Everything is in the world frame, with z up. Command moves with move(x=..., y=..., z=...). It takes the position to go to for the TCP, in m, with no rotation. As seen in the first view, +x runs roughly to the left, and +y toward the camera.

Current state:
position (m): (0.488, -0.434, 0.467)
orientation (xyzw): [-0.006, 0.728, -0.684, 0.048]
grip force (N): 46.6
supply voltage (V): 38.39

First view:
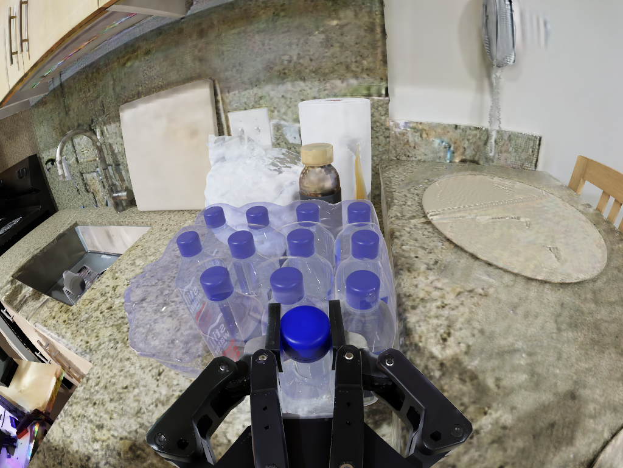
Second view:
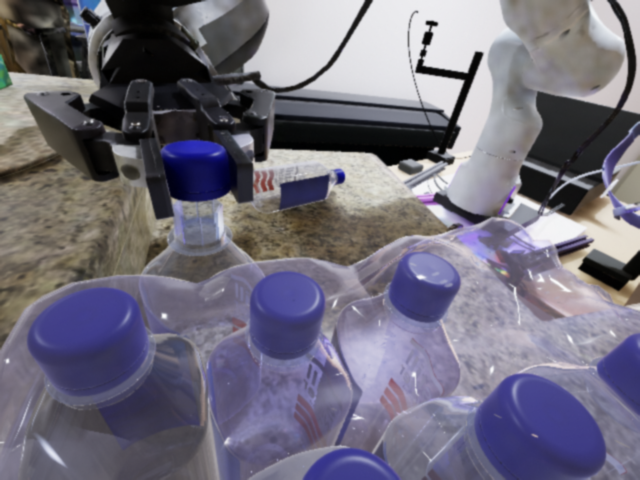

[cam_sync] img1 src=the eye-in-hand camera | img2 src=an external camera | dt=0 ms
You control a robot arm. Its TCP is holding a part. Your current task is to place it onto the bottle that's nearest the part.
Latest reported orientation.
[-0.006, 0.728, -0.684, 0.048]

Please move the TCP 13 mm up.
move(x=0.488, y=-0.434, z=0.480)
